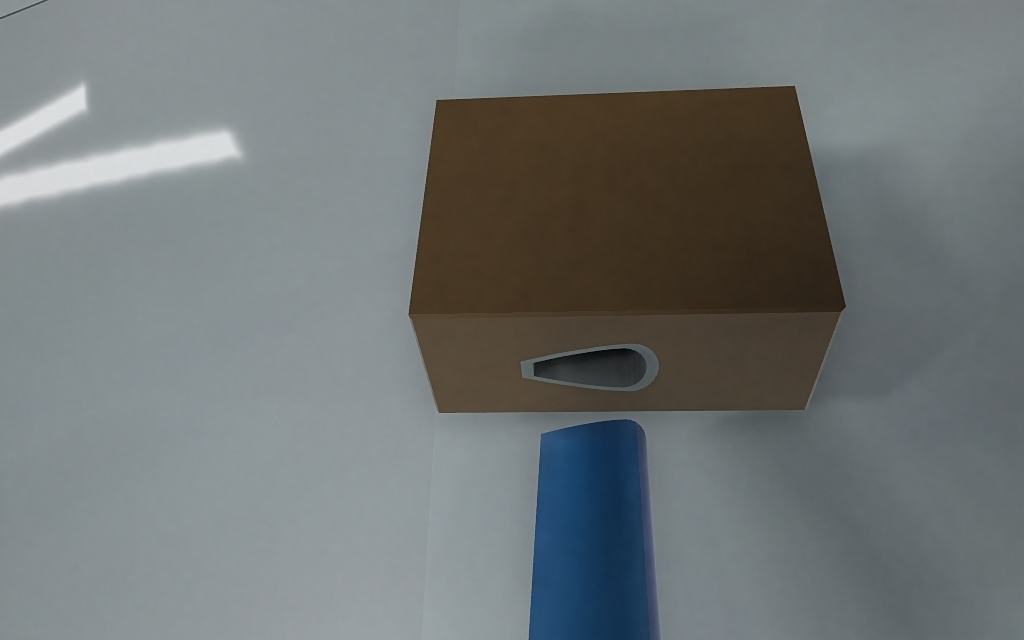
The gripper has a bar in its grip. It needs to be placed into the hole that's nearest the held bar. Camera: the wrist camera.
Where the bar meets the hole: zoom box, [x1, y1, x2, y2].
[370, 140, 870, 640]
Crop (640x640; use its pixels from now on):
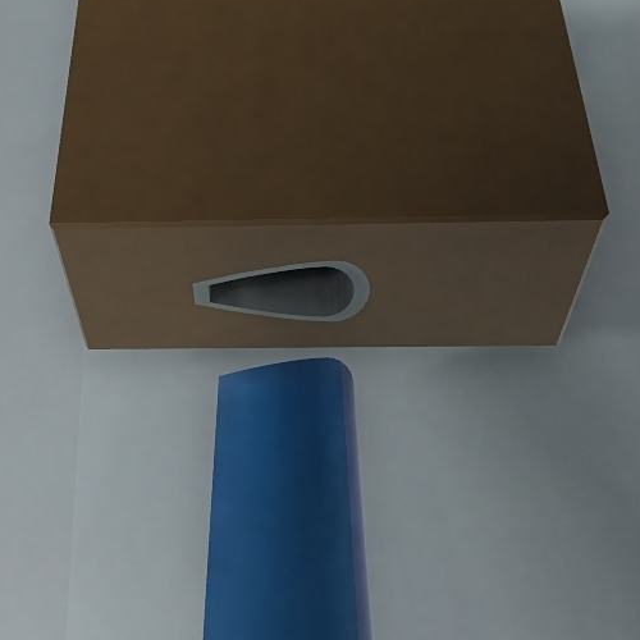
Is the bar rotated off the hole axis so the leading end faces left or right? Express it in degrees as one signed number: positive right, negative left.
+0.5
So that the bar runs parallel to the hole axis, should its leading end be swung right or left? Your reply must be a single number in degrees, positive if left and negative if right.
+0.5
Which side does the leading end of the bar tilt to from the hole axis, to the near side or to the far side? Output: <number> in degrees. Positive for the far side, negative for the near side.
+17.4
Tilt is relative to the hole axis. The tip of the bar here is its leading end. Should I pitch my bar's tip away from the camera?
No.
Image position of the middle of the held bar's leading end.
(286, 385)
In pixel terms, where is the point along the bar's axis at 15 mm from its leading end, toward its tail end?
(287, 508)
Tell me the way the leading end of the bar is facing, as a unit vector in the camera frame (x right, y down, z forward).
[0.07, -0.60, 0.80]
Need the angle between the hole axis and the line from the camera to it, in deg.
57.3
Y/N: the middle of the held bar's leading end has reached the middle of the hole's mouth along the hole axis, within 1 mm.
No
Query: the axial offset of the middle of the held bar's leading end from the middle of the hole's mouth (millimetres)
11.8
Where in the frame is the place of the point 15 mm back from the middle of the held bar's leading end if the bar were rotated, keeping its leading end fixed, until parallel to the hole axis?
(289, 535)
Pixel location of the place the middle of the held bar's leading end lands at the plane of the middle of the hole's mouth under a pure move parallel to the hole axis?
(284, 284)
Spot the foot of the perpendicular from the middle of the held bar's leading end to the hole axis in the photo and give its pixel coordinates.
(282, 393)
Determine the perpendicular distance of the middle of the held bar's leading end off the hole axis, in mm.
1.7
